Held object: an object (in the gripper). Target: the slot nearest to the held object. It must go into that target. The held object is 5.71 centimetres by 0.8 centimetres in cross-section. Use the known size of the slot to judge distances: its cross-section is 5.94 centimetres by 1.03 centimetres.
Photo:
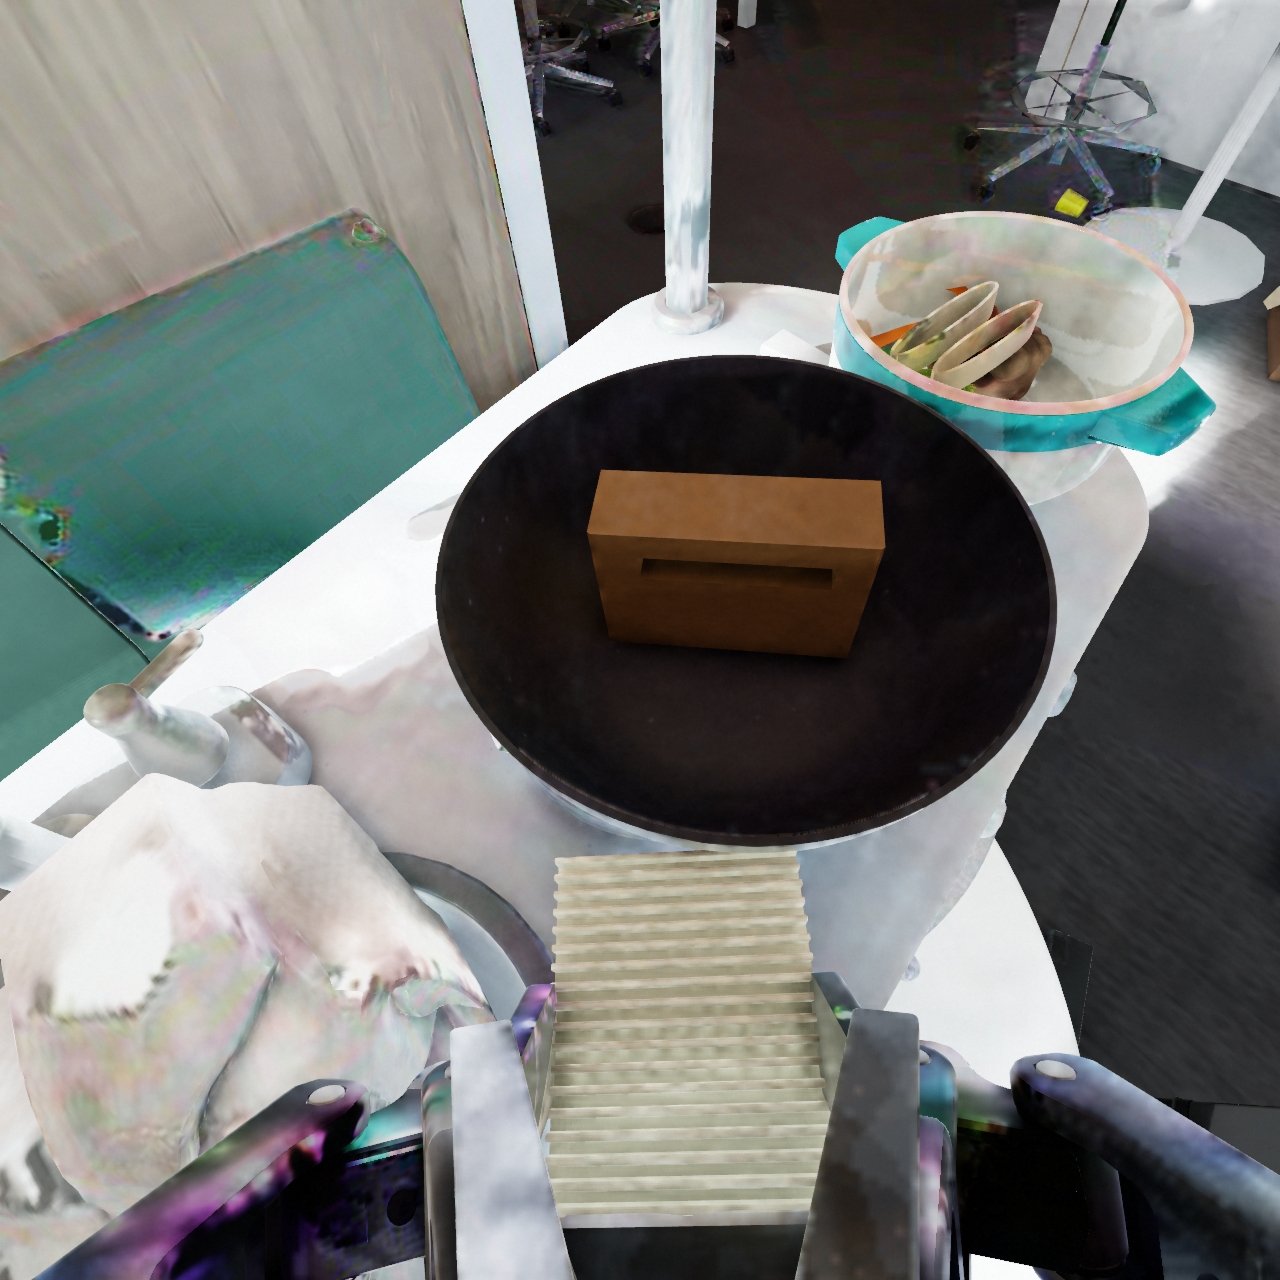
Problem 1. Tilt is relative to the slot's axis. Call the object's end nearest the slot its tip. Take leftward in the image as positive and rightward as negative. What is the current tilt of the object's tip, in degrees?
9°
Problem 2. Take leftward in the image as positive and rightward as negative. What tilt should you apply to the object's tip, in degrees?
-9°
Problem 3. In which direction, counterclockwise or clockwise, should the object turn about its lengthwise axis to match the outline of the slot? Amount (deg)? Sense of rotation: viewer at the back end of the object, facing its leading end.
Clockwise, 1°
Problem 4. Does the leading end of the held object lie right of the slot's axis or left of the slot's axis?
Left
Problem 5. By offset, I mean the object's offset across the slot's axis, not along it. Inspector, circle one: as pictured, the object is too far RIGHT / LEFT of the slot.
Left
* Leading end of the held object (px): (675, 855)
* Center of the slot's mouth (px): (734, 574)
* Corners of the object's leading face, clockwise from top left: (554, 857), (797, 844), (793, 853), (561, 865)
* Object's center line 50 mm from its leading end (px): (688, 1106)
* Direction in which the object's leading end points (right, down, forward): [-0.03, -0.85, 0.52]
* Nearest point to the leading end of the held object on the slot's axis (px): (712, 860)
